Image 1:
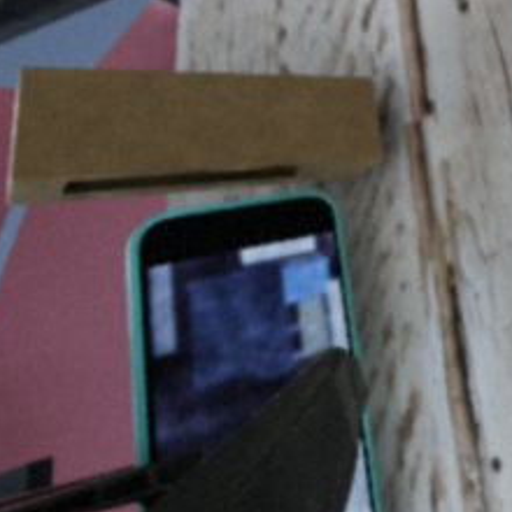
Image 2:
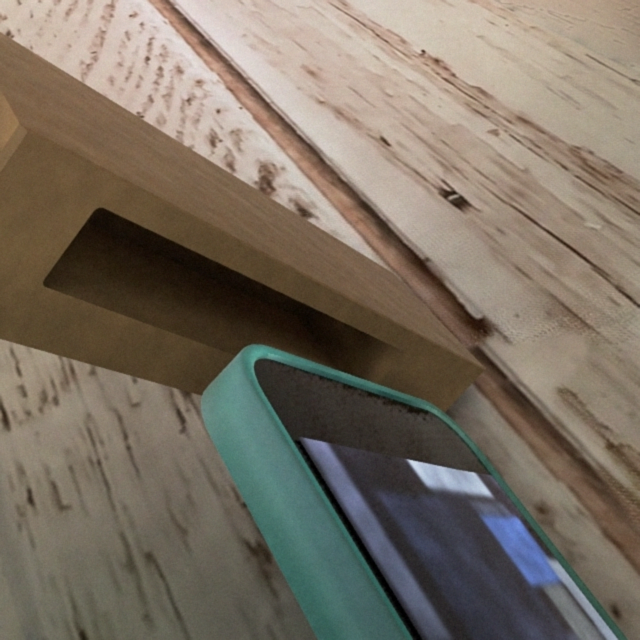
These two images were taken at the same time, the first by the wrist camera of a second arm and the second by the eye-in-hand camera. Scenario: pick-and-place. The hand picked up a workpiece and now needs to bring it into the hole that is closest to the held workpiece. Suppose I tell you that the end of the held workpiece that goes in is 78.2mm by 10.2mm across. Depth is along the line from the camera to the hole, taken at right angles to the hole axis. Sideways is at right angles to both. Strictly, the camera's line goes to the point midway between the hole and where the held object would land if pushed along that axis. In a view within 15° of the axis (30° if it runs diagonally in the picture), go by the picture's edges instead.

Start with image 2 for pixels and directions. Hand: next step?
Swing the workpiece's back end 3° to the right and 5° nearer to the camera, pivoting on its leading end. Move the workpiece 4.0 mm to the left and 15.9 mm nearer to the camera. Then guide it straight in.
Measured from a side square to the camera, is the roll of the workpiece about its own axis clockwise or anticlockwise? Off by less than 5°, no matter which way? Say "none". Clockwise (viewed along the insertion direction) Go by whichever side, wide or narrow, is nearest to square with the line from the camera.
anticlockwise
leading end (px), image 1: (240, 202)
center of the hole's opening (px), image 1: (196, 178)
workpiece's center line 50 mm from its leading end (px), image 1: (252, 325)
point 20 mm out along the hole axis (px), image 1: (197, 227)
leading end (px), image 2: (338, 392)
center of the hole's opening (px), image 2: (261, 326)
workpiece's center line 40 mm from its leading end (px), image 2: (462, 575)
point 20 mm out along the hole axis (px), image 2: (315, 400)
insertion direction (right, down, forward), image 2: [-0.49, -0.61, 0.62]
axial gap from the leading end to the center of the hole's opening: 11.0 mm
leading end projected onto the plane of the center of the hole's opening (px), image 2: (310, 355)
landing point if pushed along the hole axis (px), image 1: (239, 177)
